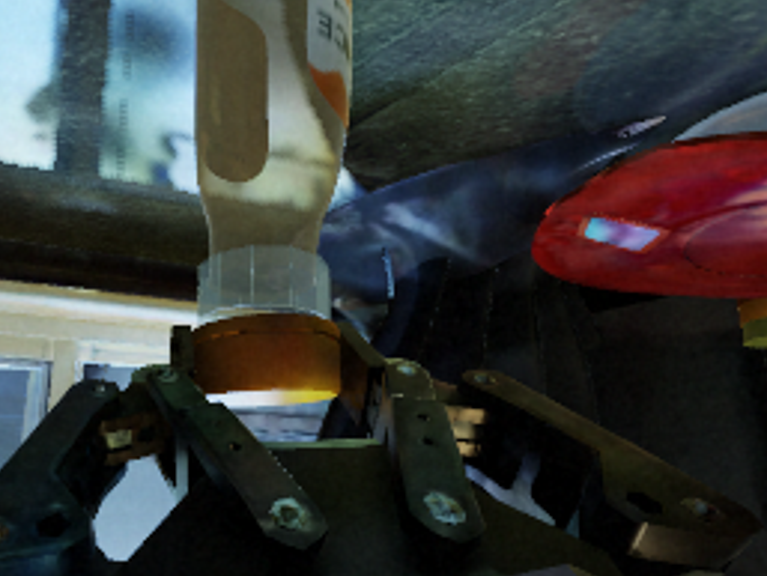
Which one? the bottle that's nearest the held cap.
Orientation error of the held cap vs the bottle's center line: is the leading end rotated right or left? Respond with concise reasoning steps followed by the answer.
Leading end at (260, 334)
20 mm back along its center line: (263, 389)
If it were straight, that would be at (260, 389)
The difference has a component of 3.2 px right
At about 2.85 px/mm, that's 3.2 / 2.85 = 1.1 mm
Its tail end leans asin(1.1 / 20) = 3° that way, so its leading end points left
Answer: Left
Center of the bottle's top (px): (261, 325)
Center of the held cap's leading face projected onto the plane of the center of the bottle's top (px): (261, 325)
